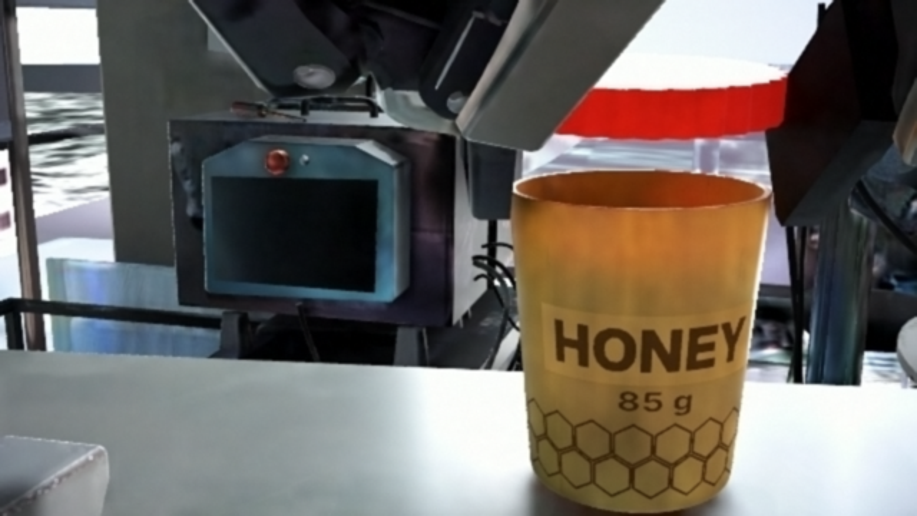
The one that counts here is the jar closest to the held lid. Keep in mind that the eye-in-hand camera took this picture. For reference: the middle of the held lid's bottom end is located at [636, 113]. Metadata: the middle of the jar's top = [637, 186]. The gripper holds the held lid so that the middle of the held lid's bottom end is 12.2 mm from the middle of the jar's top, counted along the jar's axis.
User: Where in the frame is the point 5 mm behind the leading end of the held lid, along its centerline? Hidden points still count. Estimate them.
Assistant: [637, 84]
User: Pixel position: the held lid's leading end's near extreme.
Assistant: [634, 141]
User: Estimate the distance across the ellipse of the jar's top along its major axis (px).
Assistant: 266 px
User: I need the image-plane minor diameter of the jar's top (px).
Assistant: 41 px
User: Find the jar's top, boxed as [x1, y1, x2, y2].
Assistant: [507, 168, 773, 209]
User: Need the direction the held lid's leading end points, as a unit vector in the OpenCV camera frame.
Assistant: [0.01, 0.95, 0.31]
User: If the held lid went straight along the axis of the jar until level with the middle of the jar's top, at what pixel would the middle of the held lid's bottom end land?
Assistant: [633, 182]
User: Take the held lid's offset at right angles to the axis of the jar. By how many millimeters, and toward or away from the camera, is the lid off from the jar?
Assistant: 3.6 mm away from the camera.
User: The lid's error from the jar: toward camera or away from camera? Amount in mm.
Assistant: Away from camera, 3.6 mm.
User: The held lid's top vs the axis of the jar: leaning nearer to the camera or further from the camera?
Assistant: Nearer
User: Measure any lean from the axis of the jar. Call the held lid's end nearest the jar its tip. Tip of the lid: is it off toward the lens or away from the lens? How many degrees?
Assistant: Away from the lens, 5°
